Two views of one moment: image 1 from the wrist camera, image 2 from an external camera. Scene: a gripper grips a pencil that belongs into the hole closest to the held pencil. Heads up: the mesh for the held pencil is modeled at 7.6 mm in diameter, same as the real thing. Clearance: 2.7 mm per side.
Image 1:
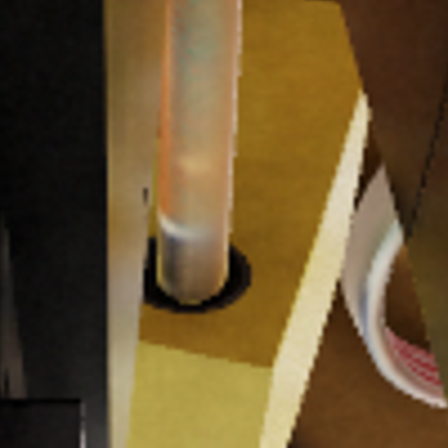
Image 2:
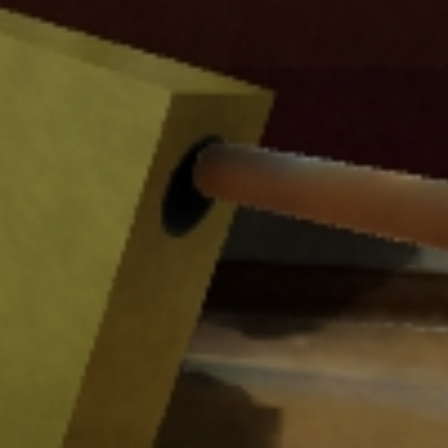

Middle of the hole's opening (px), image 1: (186, 271)
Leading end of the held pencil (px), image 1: (191, 284)
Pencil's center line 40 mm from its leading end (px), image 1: (200, 22)
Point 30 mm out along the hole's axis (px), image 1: (209, 61)
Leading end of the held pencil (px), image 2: (203, 167)
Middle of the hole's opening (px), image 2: (194, 186)
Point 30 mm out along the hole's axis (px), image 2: (430, 281)
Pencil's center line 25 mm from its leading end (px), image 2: (410, 209)
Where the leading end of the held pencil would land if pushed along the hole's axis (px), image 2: (196, 165)
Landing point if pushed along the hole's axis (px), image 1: (190, 291)
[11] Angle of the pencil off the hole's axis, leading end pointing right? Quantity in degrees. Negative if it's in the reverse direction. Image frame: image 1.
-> 3
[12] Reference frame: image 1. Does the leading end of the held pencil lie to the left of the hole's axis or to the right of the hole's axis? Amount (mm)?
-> Right, 0.7 mm
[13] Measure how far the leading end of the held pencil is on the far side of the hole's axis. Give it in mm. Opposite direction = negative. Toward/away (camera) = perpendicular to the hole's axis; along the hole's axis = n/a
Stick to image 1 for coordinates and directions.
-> -3.4
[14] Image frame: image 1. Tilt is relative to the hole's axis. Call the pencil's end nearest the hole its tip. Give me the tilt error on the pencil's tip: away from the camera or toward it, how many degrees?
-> Away from the camera, 9°
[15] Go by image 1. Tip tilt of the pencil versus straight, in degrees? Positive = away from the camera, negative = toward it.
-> +9°
